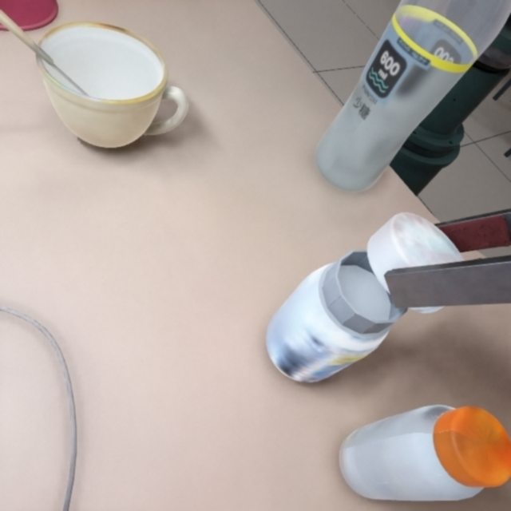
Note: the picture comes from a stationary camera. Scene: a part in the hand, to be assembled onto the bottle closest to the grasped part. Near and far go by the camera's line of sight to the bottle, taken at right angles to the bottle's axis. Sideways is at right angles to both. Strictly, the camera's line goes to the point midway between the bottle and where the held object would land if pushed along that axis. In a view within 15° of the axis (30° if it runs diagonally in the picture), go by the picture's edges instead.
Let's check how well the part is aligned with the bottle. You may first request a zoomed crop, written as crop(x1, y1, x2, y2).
crop(260, 160, 480, 380)
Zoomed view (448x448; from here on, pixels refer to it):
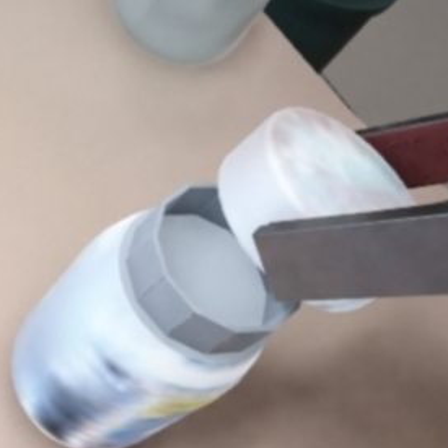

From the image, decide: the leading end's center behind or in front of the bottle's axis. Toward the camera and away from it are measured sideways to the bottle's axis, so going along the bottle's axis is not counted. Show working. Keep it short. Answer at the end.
Leading end at [293, 227], bottle at [230, 254]
Gap along the axis ≈ 10.1 mm
Pushed straight on, it lands at [272, 244]
Its miss has a component of 37.6 px away from the viewer
Scale that way ≈ 2.7 px/mm
Offset = 37.6 / 2.7 = 13.9 mm
Answer: Behind

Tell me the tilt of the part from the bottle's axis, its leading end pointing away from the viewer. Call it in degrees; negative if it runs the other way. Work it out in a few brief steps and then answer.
Leading end at [293, 227]
10 mm back along its center line: [321, 206]
If it were straight, that would be at [317, 209]
The difference has a component of 5.7 px away from the viewer
At about 2.66 px/mm, that's 5.7 / 2.66 = 2.1 mm
Its back end leans asin(2.1 / 10) = 12° that way, so its leading end points toward the viewer
Answer: -12

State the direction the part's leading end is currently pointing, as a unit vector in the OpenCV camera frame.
[-0.46, 0.56, 0.69]

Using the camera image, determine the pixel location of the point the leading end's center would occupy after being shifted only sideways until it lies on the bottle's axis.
[251, 237]
